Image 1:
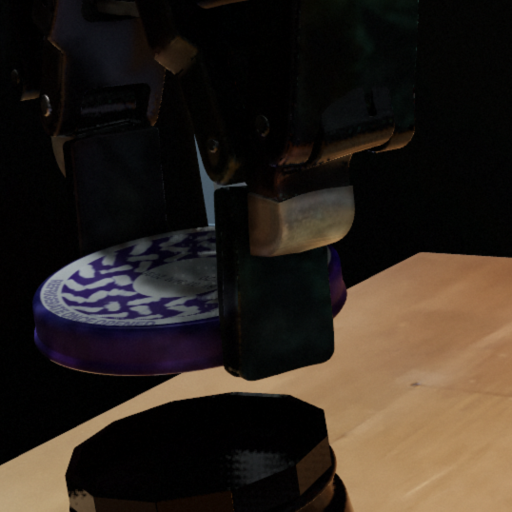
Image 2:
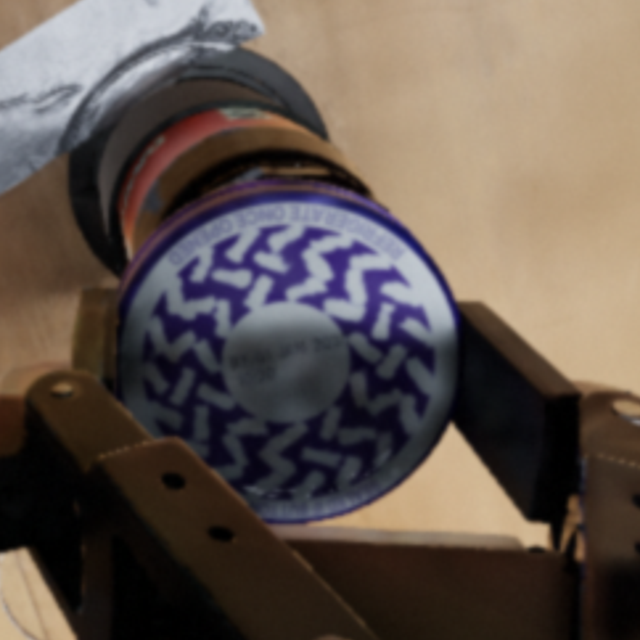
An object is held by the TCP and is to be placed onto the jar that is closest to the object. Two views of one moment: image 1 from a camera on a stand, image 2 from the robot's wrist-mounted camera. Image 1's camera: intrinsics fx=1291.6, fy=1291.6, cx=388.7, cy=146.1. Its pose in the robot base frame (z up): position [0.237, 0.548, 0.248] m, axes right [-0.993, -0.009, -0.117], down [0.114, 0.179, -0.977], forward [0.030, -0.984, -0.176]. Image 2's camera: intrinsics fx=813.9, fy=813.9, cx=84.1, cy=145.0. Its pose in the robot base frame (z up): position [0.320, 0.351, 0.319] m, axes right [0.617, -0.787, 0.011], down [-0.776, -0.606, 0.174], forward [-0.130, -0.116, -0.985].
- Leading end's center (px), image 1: [193, 312]
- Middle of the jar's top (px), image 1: [198, 441]
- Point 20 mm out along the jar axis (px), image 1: [186, 358]
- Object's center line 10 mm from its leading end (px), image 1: [187, 268]
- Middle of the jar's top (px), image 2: [289, 294]
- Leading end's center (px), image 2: [277, 345]
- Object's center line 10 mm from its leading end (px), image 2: [287, 367]
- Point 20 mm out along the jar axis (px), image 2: [314, 327]
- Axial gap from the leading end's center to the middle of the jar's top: 33.8 mm
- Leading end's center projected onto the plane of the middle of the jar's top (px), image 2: [242, 286]
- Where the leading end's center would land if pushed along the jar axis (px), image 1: [215, 457]
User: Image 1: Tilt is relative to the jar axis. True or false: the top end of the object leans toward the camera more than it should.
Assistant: True
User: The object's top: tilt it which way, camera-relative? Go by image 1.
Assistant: Away from the camera.
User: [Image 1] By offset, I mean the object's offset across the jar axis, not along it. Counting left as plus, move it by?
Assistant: 3.1 mm
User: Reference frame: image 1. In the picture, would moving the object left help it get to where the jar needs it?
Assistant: Yes
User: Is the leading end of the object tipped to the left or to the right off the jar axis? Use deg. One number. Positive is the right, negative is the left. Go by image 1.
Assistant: -1
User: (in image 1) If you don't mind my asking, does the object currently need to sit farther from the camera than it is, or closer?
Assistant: farther
